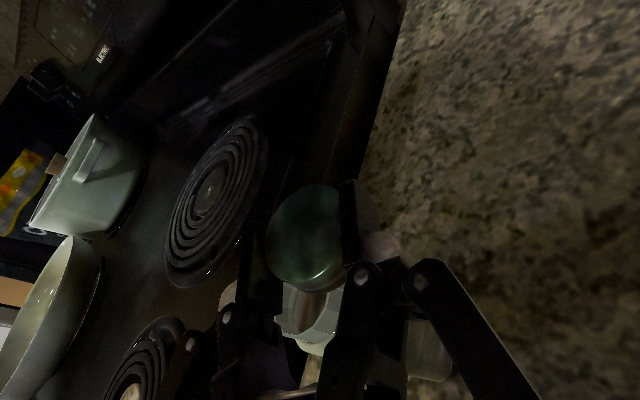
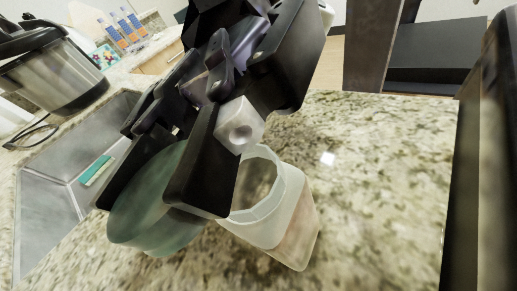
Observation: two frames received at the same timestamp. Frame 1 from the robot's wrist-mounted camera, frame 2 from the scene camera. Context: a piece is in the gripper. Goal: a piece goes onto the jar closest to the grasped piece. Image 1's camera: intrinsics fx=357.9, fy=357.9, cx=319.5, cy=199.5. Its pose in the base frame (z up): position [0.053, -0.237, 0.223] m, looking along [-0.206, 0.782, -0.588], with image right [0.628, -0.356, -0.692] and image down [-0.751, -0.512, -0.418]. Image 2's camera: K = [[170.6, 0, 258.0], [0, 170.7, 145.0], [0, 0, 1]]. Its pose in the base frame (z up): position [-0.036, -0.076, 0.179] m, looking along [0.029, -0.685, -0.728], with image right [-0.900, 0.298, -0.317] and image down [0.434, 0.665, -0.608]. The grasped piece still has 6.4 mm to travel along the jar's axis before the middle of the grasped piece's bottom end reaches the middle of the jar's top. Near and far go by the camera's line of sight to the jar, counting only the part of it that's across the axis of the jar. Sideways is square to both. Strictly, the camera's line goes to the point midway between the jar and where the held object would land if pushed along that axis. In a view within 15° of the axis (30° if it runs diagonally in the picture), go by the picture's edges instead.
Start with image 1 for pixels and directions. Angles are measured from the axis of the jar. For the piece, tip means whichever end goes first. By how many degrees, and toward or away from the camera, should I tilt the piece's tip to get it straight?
11 degrees, toward the camera.
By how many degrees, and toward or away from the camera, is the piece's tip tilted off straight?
11 degrees, away from the camera.
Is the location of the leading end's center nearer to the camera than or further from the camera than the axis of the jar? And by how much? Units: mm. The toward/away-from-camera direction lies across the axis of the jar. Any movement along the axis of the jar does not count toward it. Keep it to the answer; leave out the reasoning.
Nearer, 9.0 mm
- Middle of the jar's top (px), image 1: [300, 294]
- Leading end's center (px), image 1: [323, 244]
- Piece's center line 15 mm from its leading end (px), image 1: [303, 231]
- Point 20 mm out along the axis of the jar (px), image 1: [266, 282]
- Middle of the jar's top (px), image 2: [241, 173]
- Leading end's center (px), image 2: [184, 198]
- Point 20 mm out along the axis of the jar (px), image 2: [221, 149]
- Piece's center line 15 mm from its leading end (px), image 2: [156, 181]
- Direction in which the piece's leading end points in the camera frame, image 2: [0.47, 0.64, 0.60]
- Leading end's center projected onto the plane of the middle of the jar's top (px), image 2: [193, 203]
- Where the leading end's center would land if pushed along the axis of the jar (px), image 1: [332, 248]
